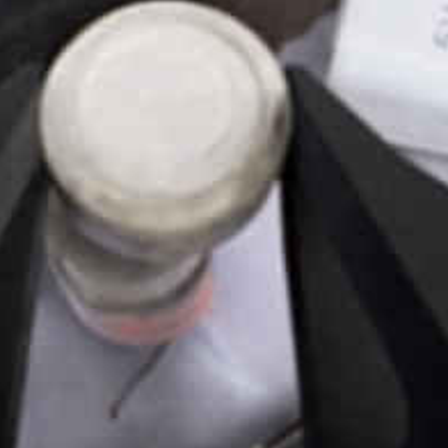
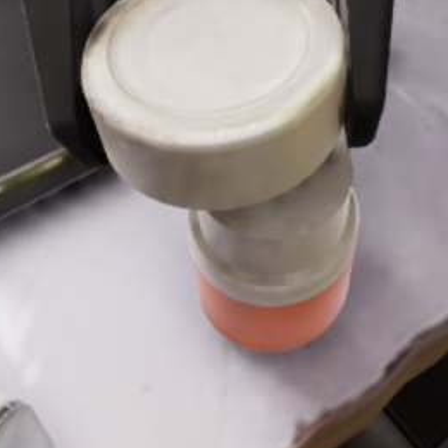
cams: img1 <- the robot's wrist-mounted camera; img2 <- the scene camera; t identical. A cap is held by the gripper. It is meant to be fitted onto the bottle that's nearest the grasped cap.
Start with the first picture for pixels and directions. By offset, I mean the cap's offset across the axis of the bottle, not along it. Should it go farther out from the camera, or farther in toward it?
Farther in toward the camera, 1.3 mm.
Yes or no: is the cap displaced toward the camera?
No
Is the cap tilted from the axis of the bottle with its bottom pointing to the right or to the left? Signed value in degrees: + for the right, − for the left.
-3
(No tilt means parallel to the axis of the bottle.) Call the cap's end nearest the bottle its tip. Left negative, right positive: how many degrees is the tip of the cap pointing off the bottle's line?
-3°
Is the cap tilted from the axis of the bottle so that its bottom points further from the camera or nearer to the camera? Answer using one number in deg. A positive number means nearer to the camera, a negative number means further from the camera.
-1
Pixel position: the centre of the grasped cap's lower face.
(164, 148)
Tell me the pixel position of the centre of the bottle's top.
(126, 207)
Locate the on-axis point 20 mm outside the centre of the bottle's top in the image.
(112, 157)
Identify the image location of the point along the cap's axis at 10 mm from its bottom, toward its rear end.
(164, 117)
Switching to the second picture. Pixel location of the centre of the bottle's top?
(273, 167)
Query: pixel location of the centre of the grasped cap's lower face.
(225, 108)
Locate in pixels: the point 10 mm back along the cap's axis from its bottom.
(217, 51)
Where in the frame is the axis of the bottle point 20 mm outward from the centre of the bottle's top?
(275, 73)
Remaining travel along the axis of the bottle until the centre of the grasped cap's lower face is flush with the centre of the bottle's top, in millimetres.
16.5 mm
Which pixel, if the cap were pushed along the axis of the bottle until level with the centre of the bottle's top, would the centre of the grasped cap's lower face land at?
(229, 184)
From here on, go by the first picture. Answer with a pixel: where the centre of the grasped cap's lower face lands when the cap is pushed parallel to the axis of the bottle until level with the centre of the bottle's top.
(170, 190)
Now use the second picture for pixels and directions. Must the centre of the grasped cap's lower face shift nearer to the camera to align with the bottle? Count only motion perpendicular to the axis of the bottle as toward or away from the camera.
No
